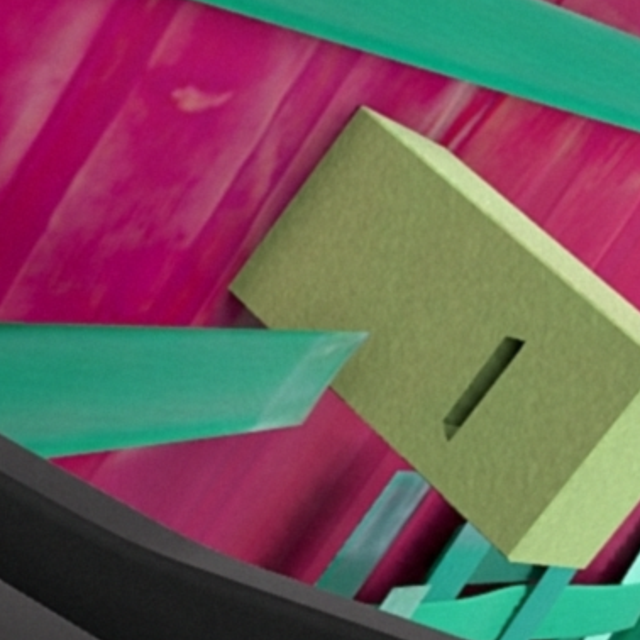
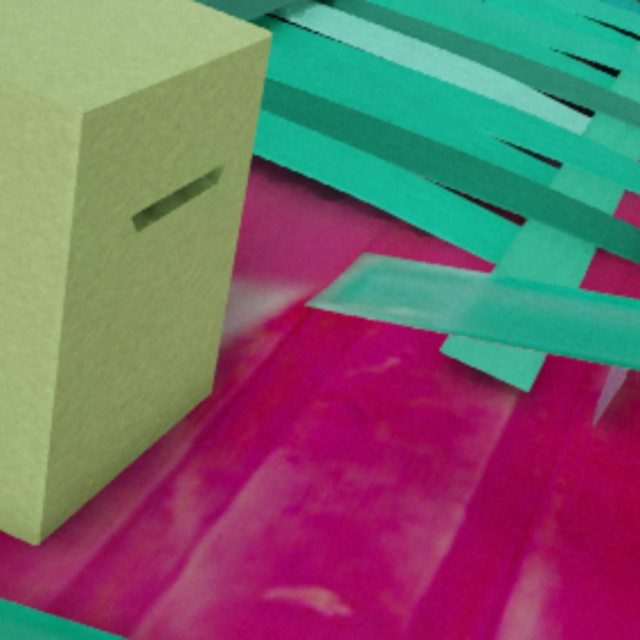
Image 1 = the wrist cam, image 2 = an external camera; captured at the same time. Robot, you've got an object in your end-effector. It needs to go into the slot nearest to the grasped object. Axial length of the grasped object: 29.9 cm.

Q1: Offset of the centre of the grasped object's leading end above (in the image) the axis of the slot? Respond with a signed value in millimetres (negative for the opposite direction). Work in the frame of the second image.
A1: -2.0

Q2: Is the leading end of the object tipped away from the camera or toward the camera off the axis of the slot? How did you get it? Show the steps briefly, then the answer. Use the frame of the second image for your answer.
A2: If it were straight, the object would be seen about 71° from end-on
It's seen about 61° from end-on
Its back end leans 71 - 61 = 10° toward the camera, so its leading end points away from the camera
=> away

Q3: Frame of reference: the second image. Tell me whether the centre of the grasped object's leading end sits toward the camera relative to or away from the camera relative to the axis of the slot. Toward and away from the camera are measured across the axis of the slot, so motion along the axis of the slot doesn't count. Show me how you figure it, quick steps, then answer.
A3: The second image: leading end at (333, 278), slot at (180, 197)
The first image: leading end at (335, 377), slot at (480, 385)
Let g be the gap along the axis, d the offset away from the second image's camera, and s the offset downward in the second image
s ≈ 2.0 mm
In the second image it looks 21.6 mm out along the axis: 0.88 g + 0.47 d = 21.6
In the first image it looks 18.3 mm out along the axis: 0.44 g + 0.79 d + 0.43 s = 18.3
Solving: g = 18.2 mm, d = 12.0 mm
=> away

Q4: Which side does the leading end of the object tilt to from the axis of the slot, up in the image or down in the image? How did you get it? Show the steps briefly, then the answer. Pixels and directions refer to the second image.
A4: Leading end at (333, 278)
30 mm back along its center line: (545, 318)
If it were straight, that would be at (539, 364)
The difference has a component of 44.3 px up in the image
At about 8.06 px/mm, that's 44.3 / 8.06 = 5.5 mm
Its back end leans asin(5.5 / 30) = 11° that way, so its leading end points down in the image
=> down
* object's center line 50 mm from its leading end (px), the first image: (193, 383)
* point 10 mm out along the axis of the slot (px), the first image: (447, 376)
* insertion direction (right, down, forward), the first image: [0.47, 0.14, 0.87]
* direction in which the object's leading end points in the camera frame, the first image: [0.28, 0.01, 0.96]
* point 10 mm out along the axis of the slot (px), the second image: (251, 227)
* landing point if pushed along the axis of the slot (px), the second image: (214, 228)
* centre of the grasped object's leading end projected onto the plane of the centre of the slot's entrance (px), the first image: (400, 393)

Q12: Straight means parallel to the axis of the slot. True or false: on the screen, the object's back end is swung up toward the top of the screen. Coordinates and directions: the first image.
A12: False

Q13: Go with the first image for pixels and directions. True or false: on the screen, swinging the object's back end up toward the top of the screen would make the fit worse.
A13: False

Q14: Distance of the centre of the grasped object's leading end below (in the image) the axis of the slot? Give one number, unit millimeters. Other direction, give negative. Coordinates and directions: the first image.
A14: 3.9

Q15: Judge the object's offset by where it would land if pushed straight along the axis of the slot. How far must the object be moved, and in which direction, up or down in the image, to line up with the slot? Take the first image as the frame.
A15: 3.9 mm up
